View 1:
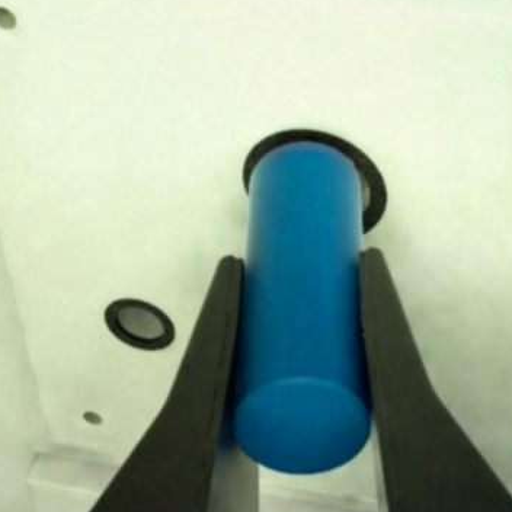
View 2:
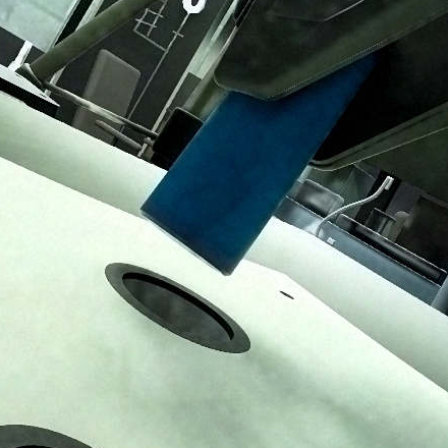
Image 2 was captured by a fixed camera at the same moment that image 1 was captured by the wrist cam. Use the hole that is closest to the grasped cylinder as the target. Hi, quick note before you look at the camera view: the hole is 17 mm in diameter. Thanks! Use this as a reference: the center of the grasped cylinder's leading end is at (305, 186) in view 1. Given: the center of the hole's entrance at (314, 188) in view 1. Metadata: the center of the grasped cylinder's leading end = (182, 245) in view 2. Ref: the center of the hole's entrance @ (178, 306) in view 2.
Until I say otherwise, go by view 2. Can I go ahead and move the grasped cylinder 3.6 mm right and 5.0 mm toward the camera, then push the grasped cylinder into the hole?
Not yet. Tilt the grasped cylinder's rear end 7° left and 13° toward the camera, pivoting on its leading end. Then make that move, and slide it straight in.
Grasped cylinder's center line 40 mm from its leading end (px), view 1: (303, 376)
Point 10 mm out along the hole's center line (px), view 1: (298, 232)
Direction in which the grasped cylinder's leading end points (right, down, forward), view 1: [0.00, -0.63, 0.78]
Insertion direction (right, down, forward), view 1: [0.23, -0.69, 0.69]
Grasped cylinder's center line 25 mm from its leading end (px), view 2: (281, 110)
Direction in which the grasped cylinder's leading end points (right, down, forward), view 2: [-0.57, 0.77, -0.30]
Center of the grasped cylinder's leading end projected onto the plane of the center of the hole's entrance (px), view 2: (160, 284)
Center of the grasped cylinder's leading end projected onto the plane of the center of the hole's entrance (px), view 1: (315, 157)
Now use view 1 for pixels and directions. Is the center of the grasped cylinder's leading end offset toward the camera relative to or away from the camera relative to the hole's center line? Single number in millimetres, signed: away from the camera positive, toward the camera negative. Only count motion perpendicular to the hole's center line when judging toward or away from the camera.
-6.0
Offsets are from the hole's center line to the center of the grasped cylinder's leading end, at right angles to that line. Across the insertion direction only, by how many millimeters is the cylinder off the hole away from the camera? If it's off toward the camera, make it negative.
-6.0 mm
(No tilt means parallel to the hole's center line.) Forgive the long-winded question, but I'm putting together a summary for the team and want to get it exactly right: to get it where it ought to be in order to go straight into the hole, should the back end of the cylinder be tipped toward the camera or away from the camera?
Away
